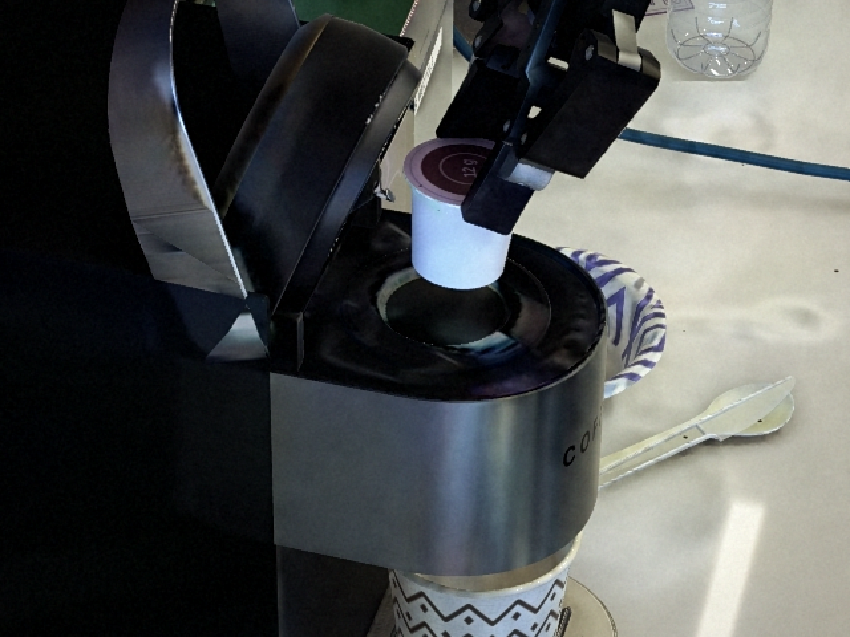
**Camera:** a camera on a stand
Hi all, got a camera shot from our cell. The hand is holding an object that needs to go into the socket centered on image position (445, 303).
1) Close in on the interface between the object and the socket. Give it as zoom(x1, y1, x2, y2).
zoom(340, 80, 650, 390)
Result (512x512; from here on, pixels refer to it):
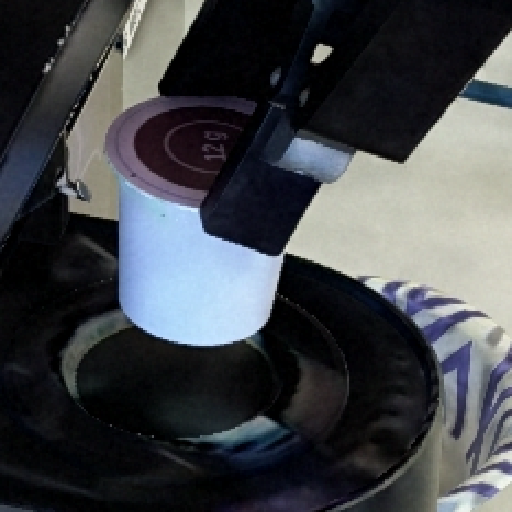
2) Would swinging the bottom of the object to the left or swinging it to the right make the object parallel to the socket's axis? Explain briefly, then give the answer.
Bottom at (194, 303)
30 mm back along its center line: (206, 199)
If it were straight, that would be at (197, 200)
The difference has a component of 9.5 px to the right
At about 4.24 px/mm, that's 9.5 / 4.24 = 2.2 mm
Its rear end leans asin(2.2 / 30) = 4° that way, so its bottom points to the left
Final answer: right
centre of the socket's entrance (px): (174, 368)
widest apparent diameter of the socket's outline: 224 px
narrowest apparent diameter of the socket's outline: 133 px
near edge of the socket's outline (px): (172, 436)
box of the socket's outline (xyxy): [62, 302, 286, 436]
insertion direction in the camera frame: [-0.01, 0.80, 0.60]
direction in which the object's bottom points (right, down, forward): [-0.09, 0.81, 0.58]
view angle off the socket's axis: 54°
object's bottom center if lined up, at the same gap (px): (175, 303)
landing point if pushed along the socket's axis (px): (192, 368)
